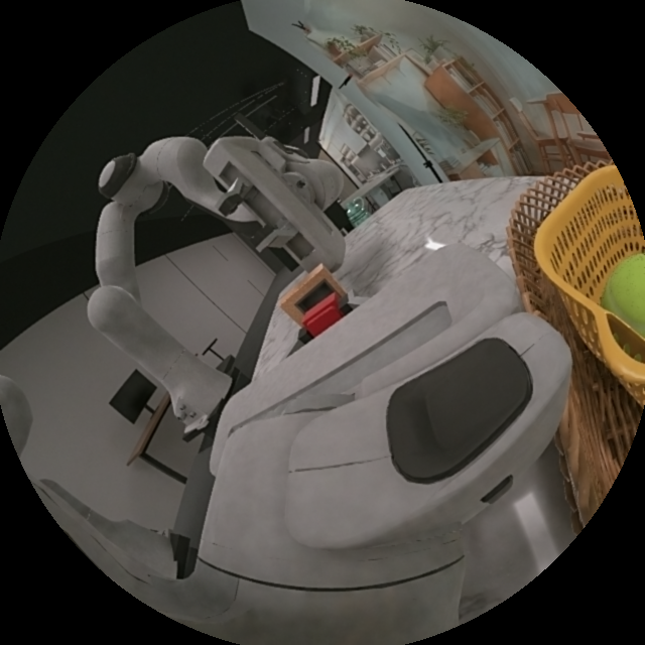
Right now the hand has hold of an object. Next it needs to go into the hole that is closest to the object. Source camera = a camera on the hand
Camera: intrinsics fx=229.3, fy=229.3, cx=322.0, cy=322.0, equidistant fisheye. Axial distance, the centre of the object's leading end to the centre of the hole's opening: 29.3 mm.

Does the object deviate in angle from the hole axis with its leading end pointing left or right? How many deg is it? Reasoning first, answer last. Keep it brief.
Leading end at (332, 316)
10 mm back along its center line: (331, 321)
If it were straight, that would be at (333, 321)
The difference has a component of 1.9 px left
At about 1.26 px/mm, that's 1.9 / 1.26 = 1.5 mm
Its back end leans asin(1.5 / 10) = 9° that way, so its leading end points right
Answer: right, 9 deg
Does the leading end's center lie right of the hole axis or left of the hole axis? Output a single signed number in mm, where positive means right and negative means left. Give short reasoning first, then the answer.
Leading end at (332, 316), hole at (322, 305)
Gap along the axis ≈ 29.3 mm
Pushed straight in, it lands at (329, 303)
Its miss has a component of 6.7 px right
Scale that way ≈ 1.05 px/mm
Offset = 6.7 / 1.05 = 6.4 mm
Answer: 6.4
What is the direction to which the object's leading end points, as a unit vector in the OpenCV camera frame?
[0.10, -0.44, 0.89]
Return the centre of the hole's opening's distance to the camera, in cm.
21.9 cm
